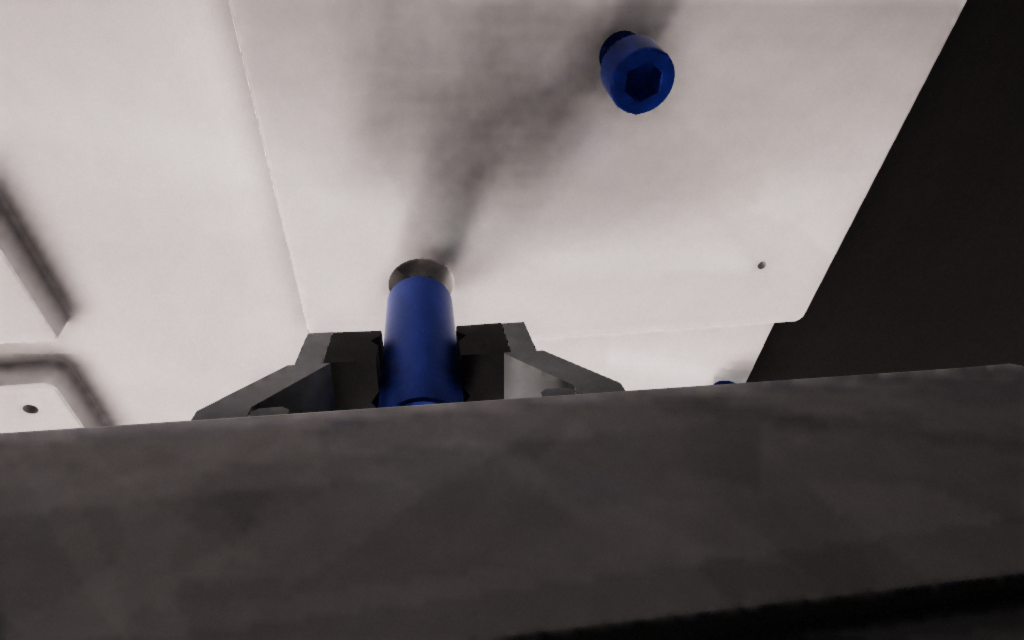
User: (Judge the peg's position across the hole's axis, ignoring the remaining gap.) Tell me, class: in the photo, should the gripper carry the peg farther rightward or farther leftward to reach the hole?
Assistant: It should carry it farther rightward.
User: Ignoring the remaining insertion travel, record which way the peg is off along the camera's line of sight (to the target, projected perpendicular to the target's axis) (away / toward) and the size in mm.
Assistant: Toward, 1.6 mm
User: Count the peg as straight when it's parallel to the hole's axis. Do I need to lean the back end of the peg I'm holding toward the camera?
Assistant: No.
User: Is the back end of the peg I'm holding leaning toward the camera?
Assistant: Yes.
